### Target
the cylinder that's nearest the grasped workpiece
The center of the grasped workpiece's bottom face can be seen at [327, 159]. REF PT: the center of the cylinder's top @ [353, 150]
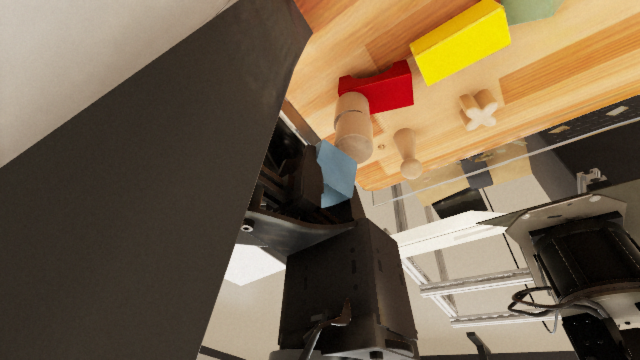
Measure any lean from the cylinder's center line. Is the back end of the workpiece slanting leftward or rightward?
It slants leftward.

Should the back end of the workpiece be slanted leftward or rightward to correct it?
It should be slanted rightward.

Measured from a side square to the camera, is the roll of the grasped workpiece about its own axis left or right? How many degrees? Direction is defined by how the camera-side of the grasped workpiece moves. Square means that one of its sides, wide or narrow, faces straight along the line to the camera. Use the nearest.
Right, 30°

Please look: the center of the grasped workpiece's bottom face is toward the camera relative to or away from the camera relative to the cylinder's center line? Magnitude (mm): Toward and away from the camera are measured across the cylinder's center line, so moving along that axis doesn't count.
Toward, 4 mm

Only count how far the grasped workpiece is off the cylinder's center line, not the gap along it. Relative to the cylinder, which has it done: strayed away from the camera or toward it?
toward

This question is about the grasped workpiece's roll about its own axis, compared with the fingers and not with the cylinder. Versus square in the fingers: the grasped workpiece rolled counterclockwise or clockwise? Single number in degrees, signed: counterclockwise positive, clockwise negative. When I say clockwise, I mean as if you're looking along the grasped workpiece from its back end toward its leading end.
+10

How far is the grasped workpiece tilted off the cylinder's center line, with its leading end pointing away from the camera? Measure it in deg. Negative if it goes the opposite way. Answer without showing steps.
-11

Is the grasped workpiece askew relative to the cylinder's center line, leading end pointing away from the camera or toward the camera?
Toward
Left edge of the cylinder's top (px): [333, 149]
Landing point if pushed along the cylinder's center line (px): [328, 145]
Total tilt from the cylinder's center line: 13°
